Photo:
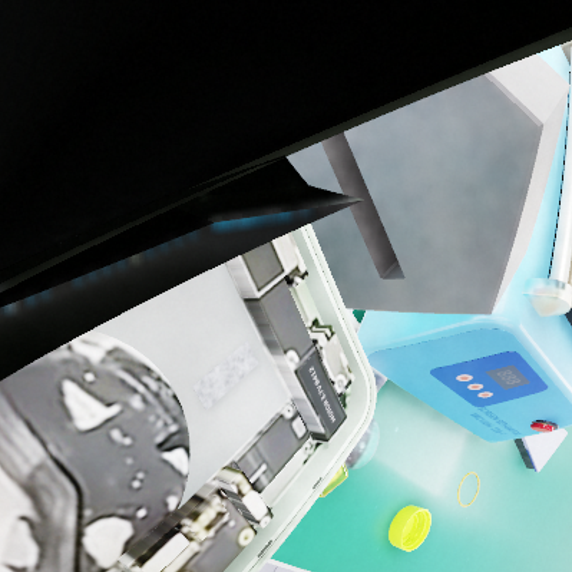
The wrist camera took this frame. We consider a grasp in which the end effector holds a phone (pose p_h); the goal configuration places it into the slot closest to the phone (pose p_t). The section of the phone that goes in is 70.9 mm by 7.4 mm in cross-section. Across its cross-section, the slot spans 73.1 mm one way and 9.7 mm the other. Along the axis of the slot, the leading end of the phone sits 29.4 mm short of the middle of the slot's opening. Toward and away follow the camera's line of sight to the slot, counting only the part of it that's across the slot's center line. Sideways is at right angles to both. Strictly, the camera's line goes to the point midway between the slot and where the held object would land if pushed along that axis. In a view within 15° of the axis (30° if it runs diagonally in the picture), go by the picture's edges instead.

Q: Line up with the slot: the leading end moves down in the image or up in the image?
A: up
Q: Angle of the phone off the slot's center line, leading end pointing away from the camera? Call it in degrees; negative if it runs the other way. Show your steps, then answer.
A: If it were straight, the phone would be seen about 57° from end-on
It's seen about 46° from end-on
Its tail end leans 57 - 46 = 11° towards the camera, so its leading end points away from the camera
Final answer: 11
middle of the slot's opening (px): x=346, y=170
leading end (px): x=327, y=291
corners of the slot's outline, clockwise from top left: x=282, y=55, x=305, y=43, x=405, y=278, x=380, y=279
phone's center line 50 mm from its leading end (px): x=178, y=428
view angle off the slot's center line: 45°
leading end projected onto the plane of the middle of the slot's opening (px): x=391, y=231
